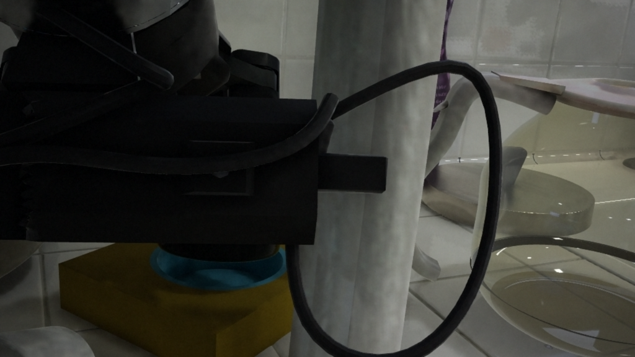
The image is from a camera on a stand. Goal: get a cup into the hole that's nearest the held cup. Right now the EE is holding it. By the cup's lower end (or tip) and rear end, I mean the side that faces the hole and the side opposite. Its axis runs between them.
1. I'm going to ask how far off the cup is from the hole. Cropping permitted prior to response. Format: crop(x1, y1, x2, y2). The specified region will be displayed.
crop(100, 67, 390, 357)
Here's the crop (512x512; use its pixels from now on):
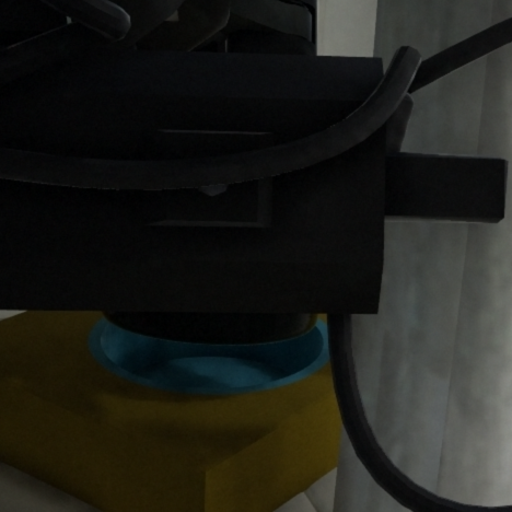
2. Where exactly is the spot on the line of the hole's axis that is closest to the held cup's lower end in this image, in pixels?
(214, 305)
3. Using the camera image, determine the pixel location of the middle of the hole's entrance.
(213, 337)
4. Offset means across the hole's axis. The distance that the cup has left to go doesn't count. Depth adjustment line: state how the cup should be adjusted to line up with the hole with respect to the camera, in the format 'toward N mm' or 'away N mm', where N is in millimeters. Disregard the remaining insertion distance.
away 13.4 mm
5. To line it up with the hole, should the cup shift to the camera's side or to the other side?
the other side
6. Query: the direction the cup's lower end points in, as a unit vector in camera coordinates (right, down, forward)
[-0.09, 0.99, 0.10]
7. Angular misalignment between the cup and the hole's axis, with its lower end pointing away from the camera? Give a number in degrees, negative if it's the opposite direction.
-11
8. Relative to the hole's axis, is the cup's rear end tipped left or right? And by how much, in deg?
Right, 2°
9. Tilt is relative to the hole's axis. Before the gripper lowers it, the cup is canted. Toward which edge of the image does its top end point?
Right
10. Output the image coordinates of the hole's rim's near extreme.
(212, 388)
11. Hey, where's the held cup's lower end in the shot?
(209, 321)
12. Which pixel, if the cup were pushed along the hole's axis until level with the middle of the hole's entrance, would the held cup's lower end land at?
(208, 354)
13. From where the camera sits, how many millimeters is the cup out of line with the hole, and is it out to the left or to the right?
1.5 mm, to the left
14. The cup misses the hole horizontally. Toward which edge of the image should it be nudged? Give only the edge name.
right
